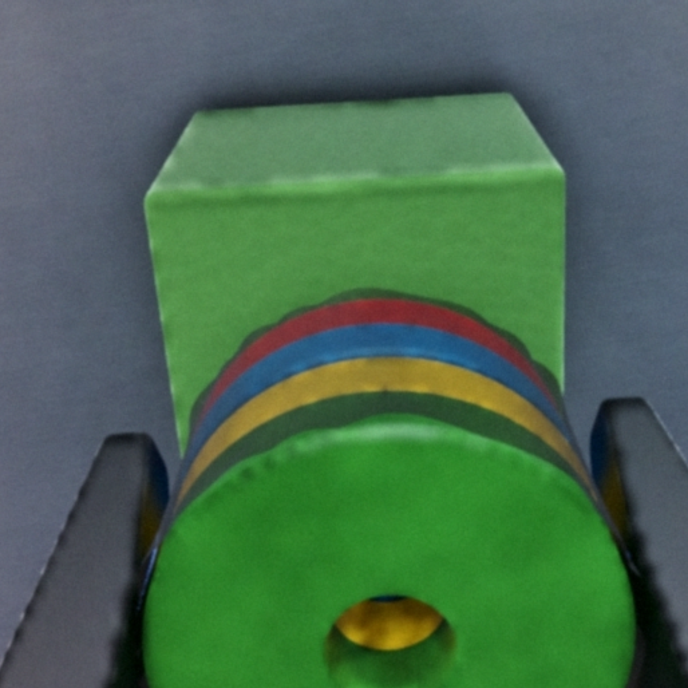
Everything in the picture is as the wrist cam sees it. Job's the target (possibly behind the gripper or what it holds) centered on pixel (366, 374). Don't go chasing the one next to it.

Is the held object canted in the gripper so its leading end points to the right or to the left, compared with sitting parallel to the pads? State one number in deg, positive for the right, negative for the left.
0.2

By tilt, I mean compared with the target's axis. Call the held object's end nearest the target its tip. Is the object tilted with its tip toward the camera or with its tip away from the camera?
It's tilted 1.8° with its tip away from the camera.

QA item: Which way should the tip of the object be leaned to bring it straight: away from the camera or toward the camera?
The tip should be leaned 1.8° toward the camera.

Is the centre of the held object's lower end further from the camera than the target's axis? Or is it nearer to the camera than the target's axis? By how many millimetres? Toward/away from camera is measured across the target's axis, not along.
10.2 mm nearer

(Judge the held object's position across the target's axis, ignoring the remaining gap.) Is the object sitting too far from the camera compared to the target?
No

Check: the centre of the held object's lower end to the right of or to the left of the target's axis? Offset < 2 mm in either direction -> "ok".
ok
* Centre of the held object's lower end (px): (379, 474)
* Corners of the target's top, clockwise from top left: (135, 200), (564, 168), (566, 525), (194, 553)
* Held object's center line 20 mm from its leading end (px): (384, 571)
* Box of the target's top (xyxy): [135, 168, 566, 553]
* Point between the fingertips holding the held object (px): (355, 436)
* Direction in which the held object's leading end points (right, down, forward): [-0.03, -0.39, 0.92]
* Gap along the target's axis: 49.4 mm
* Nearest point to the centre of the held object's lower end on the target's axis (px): (371, 552)
